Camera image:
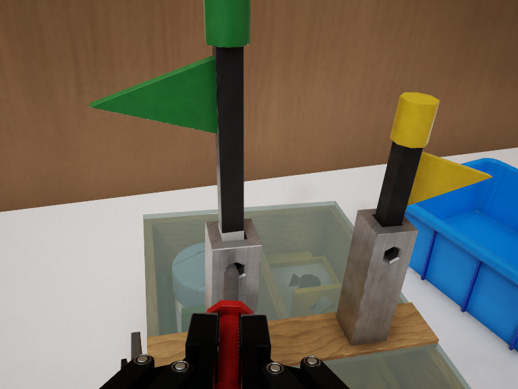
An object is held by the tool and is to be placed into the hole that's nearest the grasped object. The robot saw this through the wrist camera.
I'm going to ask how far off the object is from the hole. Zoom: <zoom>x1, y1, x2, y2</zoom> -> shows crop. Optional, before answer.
<zoom>190, 220, 290, 320</zoom>
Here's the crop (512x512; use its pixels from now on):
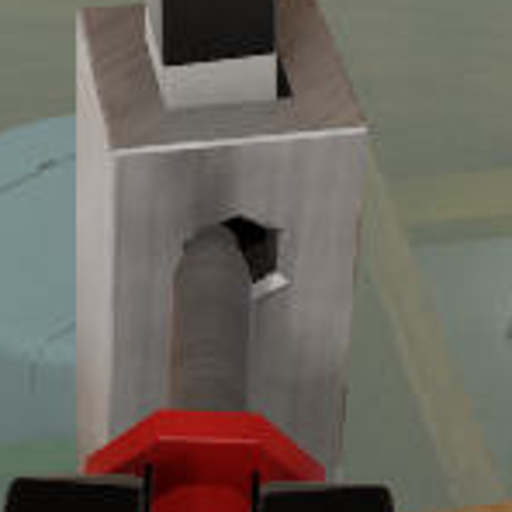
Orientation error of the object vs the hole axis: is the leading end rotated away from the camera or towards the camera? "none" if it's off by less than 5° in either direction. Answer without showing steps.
none
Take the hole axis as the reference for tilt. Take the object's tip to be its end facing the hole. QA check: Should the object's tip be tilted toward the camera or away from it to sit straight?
The tip should be tilted 3° toward the camera.
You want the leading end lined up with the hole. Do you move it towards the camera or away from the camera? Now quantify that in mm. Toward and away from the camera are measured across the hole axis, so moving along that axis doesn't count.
3.7 mm away
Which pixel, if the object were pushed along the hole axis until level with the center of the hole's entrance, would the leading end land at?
(211, 231)
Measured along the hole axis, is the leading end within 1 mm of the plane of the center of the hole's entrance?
Yes
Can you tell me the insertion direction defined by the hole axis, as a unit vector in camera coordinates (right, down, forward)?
[-0.23, -0.50, 0.83]
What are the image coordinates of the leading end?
(213, 238)
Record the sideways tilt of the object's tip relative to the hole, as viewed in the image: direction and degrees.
Right, 12°
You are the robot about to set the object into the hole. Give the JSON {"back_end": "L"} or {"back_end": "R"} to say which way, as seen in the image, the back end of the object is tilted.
{"back_end": "L"}
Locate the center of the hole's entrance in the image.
(235, 262)
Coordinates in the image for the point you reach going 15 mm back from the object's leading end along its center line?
(208, 372)
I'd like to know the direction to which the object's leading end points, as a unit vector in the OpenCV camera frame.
[-0.03, -0.51, 0.86]
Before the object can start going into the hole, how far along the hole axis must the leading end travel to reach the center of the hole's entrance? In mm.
0.9 mm
